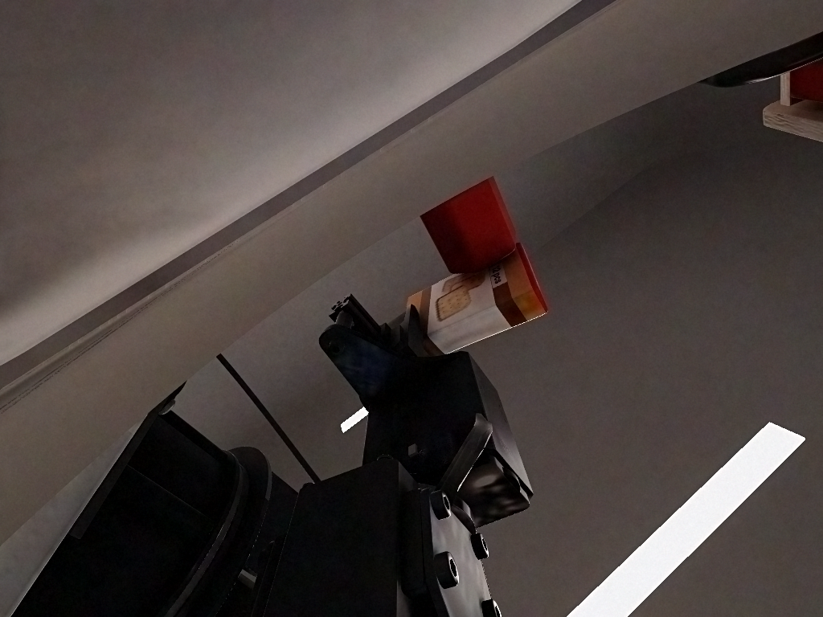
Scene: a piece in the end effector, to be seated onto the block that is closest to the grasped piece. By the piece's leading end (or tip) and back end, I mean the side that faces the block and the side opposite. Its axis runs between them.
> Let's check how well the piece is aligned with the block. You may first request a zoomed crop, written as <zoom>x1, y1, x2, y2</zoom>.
<zoom>300, 190, 560, 450</zoom>
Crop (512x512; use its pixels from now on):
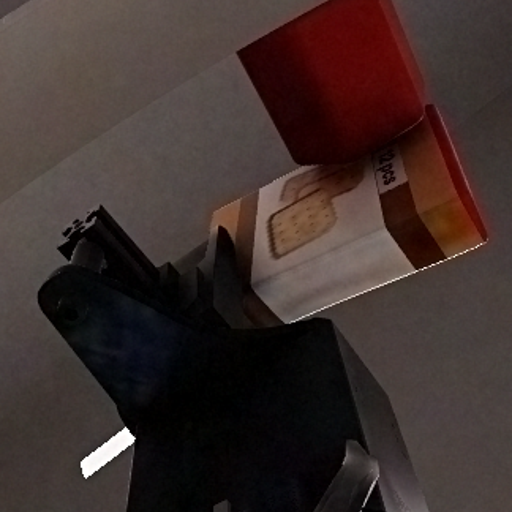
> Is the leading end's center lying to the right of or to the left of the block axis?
left
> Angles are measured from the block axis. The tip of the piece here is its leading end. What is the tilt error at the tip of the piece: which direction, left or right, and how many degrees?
Left, 5.3°
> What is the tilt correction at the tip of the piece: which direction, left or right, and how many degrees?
Right, 5.3°
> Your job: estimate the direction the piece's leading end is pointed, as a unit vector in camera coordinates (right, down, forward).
[-0.56, -0.71, -0.42]
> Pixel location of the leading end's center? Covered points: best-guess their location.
[312, 202]
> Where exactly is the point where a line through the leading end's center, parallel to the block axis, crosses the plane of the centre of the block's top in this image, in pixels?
[304, 187]
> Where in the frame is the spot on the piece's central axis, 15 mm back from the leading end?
[339, 242]
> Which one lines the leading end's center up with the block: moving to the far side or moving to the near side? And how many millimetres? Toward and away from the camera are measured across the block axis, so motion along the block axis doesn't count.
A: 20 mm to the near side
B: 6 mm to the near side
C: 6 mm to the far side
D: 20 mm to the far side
D
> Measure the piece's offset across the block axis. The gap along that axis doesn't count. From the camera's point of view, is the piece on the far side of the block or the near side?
The near side
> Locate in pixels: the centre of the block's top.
[360, 125]
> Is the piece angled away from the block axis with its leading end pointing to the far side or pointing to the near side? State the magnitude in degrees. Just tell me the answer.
near side, 1.2 deg
